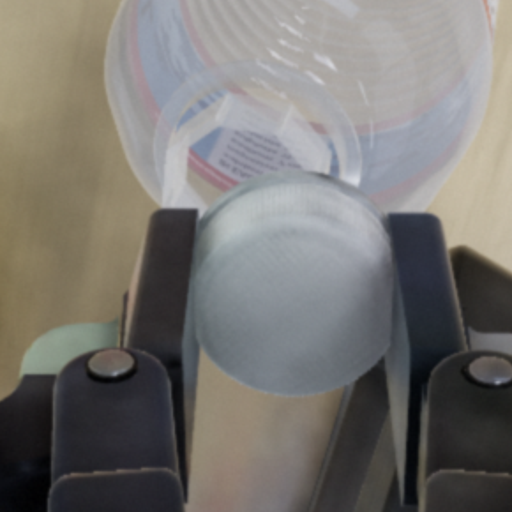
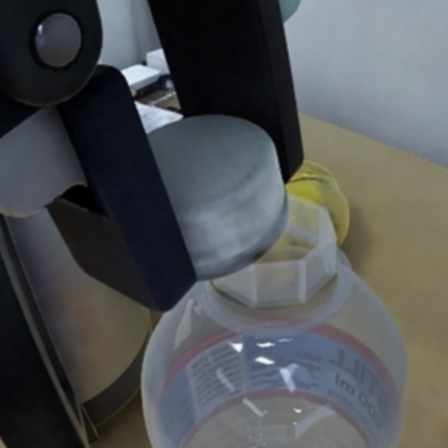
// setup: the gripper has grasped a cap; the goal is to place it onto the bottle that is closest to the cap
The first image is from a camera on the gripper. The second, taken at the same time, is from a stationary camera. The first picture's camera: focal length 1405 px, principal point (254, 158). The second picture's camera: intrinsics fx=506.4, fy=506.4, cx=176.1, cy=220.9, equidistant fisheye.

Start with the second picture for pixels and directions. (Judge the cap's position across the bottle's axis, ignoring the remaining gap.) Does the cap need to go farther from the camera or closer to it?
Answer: Farther from the camera, by 1.3 mm.

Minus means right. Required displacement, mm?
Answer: -11.3 mm

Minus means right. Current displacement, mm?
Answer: 11.3 mm

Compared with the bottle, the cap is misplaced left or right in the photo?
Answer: Left

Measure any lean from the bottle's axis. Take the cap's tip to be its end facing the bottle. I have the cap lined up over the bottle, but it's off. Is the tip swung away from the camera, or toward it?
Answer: Away from the camera.

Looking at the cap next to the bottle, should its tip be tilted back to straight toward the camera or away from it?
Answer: Its tip should be tilted back toward the camera.

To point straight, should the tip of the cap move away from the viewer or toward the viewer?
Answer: toward

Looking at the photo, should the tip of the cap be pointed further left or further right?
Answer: It should be pointed further left.
